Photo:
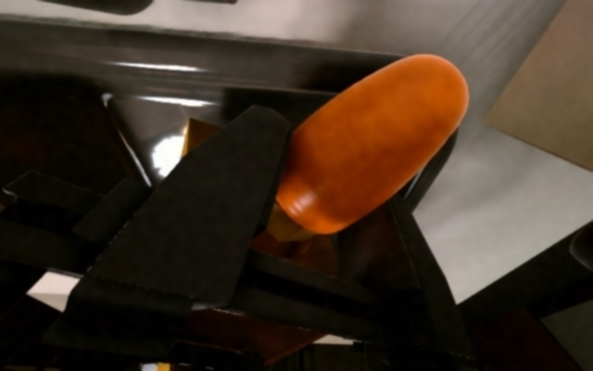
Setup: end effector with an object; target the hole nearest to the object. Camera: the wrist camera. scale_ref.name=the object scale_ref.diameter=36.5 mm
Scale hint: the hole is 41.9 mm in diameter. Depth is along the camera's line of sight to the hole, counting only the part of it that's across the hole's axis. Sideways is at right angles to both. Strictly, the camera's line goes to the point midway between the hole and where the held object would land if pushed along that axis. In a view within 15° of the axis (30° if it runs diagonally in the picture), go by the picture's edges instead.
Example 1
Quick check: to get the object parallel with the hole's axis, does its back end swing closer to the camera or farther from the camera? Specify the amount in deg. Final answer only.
13° farther
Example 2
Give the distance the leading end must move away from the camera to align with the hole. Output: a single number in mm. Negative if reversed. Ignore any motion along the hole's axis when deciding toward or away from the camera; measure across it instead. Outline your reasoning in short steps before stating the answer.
Leading end at (286, 207), hole at (277, 217)
Gap along the axis ≈ 10.5 mm
Pushed straight in, it lands at (275, 221)
Its miss has a component of 4.5 px closer to the camera
Scale that way ≈ 1.46 px/mm
Offset = 4.5 / 1.46 = 3.1 mm
Final answer: 3.1
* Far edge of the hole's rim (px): (293, 197)
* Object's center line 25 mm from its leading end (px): (320, 180)
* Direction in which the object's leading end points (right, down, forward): [-0.52, 0.47, 0.71]
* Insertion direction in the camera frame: [-0.52, 0.67, 0.53]
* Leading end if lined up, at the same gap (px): (288, 203)
